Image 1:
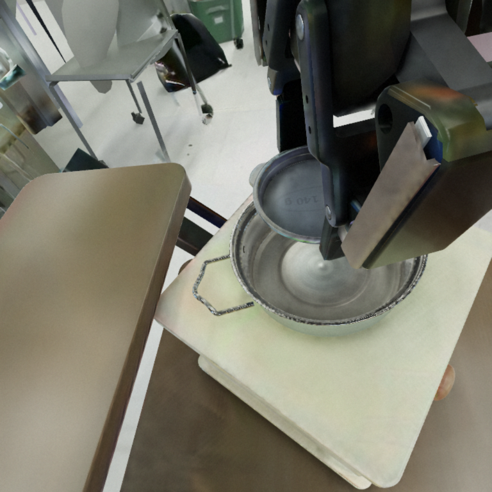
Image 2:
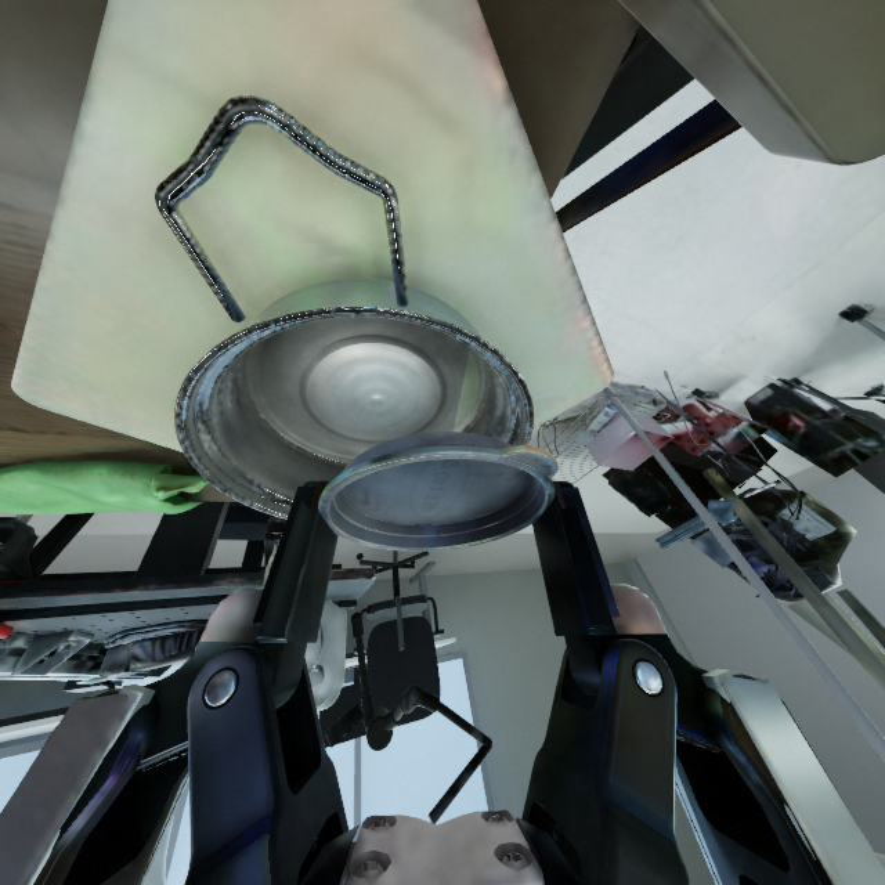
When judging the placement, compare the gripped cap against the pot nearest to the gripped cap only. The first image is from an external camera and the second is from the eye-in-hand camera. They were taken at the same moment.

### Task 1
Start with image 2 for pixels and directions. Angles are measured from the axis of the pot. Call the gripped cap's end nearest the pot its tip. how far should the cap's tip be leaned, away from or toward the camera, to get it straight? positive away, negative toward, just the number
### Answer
+1.6°

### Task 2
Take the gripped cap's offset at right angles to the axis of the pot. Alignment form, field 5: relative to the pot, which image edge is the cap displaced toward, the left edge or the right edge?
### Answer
Right edge

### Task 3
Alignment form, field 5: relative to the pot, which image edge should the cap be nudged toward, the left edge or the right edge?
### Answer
Left edge

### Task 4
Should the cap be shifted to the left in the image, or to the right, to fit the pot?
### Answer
It should be shifted to the left.

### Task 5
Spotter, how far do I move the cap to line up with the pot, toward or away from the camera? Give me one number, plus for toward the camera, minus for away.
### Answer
+3.3 mm

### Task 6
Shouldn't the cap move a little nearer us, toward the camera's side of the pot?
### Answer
Yes

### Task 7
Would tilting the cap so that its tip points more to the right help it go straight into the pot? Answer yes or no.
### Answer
no
